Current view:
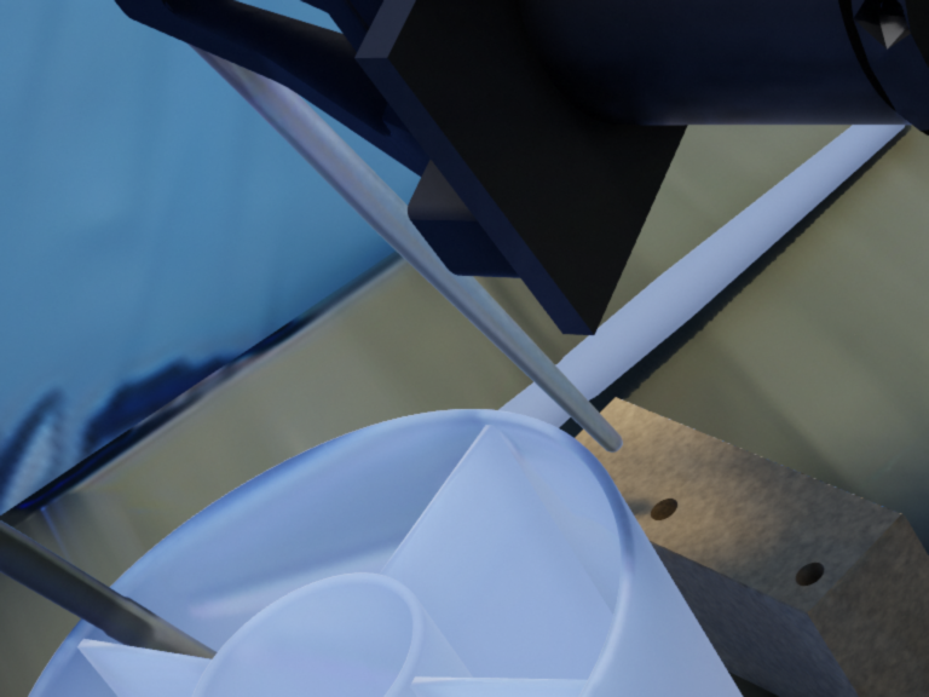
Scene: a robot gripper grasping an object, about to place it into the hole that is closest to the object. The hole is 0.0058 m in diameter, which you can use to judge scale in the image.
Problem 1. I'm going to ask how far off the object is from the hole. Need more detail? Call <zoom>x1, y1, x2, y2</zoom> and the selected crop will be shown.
<zoom>450, 340, 730, 620</zoom>
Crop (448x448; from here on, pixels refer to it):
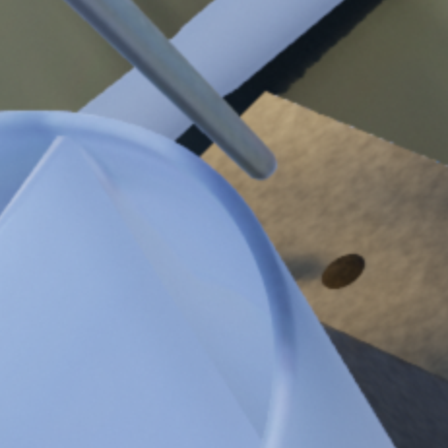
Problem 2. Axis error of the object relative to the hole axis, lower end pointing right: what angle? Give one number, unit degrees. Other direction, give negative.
+9.6
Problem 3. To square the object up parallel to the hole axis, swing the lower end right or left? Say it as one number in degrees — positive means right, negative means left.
-9.6
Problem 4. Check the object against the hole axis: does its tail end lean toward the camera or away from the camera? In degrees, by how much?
Toward, 1.7°
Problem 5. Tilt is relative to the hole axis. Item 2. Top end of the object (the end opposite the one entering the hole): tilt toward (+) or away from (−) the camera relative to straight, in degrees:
1.7°
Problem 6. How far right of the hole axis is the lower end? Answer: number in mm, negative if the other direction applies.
-1.1
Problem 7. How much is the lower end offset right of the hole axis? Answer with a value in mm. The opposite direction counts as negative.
-1.1
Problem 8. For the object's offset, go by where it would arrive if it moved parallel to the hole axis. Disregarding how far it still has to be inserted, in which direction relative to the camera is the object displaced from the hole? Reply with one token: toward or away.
toward
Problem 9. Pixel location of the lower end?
(269, 172)
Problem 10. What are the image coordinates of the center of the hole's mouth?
(343, 271)
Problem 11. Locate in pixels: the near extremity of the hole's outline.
(351, 283)
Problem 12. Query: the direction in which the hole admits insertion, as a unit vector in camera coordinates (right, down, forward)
[0.47, 0.71, 0.53]
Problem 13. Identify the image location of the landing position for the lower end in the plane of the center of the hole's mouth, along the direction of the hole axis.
(342, 286)
